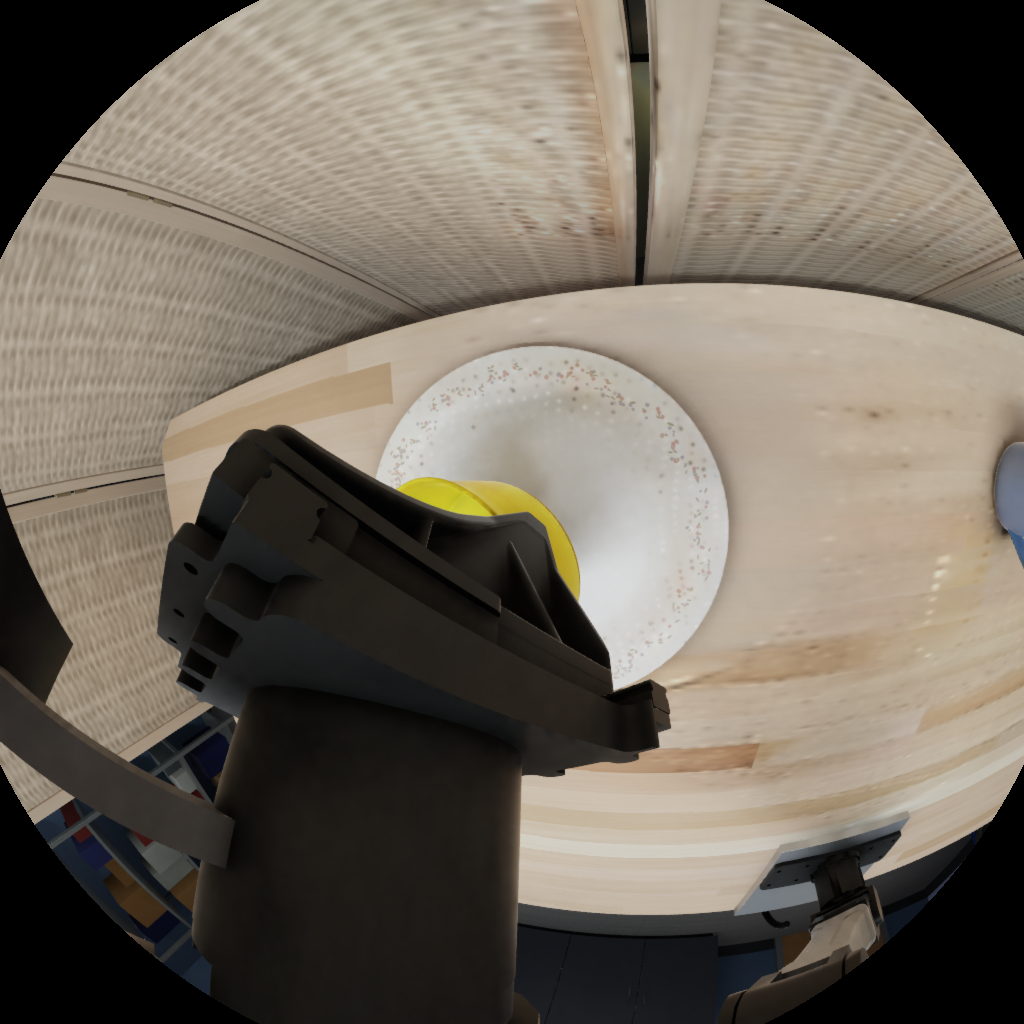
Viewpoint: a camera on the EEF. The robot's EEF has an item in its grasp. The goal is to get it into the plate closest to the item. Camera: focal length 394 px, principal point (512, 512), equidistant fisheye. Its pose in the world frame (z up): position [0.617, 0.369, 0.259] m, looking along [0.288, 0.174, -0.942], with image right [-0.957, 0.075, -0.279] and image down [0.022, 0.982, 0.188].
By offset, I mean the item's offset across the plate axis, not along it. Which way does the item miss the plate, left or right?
left
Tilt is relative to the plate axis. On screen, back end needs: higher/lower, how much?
Higher, 4.2°
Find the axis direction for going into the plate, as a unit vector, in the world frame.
[0.00, 0.00, -1.00]
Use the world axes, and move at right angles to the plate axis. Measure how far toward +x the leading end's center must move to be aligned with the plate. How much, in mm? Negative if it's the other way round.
-3.8
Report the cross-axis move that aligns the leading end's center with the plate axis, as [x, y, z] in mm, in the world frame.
[-3.8, 1.7, 0.0]
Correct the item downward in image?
Yes
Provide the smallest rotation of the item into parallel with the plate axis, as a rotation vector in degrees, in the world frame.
[3, -22, 0]
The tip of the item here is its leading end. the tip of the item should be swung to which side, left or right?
left
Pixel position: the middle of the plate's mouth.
(533, 546)
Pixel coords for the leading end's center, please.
(506, 567)
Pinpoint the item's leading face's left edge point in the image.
(447, 549)
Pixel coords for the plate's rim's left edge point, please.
(379, 532)
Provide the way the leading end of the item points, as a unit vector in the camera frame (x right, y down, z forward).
[0.61, -0.23, 0.76]
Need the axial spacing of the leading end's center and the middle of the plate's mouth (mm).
48.1
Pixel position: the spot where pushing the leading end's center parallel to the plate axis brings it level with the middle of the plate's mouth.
(527, 543)
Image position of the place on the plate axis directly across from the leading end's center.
(512, 570)
